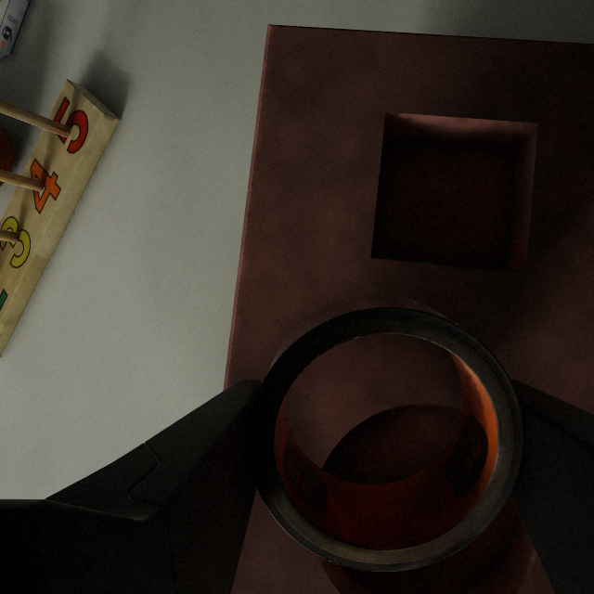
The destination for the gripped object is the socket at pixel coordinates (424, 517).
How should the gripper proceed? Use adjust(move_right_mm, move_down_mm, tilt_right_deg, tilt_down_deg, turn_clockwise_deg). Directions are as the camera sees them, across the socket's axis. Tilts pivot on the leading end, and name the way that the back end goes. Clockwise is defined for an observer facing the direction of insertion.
adjust(11.9, 27.3, -2, -11, 0)
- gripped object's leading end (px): [373, 400]
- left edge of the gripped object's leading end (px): [264, 400]
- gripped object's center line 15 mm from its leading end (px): [380, 423]
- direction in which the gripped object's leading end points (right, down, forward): [0.05, -0.10, 0.99]
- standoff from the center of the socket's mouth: 11.5 mm
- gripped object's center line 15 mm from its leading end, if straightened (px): [377, 408]
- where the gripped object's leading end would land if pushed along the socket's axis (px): [370, 395]
